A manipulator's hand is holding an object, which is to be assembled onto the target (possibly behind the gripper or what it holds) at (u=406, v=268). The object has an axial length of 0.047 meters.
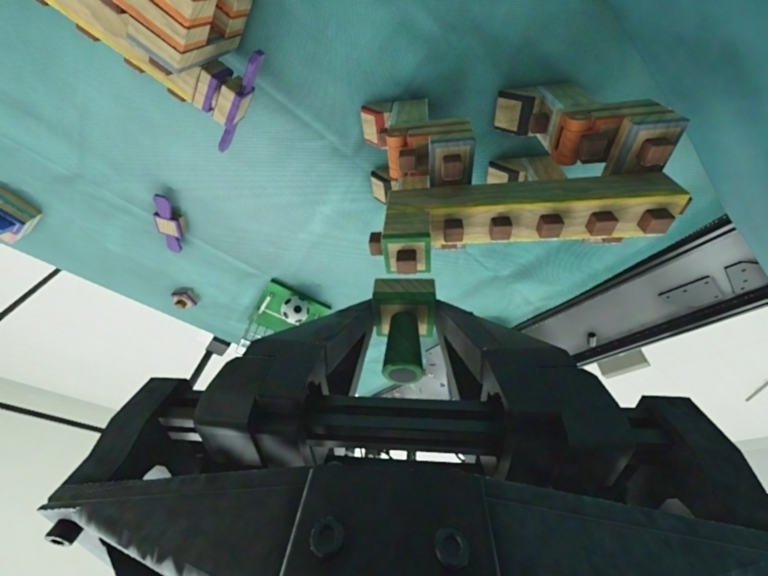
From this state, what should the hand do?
Turn the object 3 deg counterclockwise, as seen from its rear end. Shift the object 6.2 mm away from the camera. Then slide it straight on.
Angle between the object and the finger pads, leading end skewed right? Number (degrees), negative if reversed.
0
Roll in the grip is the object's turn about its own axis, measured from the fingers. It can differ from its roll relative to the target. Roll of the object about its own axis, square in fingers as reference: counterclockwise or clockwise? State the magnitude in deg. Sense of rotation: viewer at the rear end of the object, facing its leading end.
0 deg
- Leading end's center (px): [404, 297]
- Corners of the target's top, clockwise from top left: [395, 261], [415, 260], [416, 275], [397, 276]
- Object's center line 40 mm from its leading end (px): [402, 361]
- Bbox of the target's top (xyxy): [395, 260, 416, 276]
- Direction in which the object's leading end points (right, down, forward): [0.07, -0.71, 0.71]
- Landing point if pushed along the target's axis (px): [406, 261]
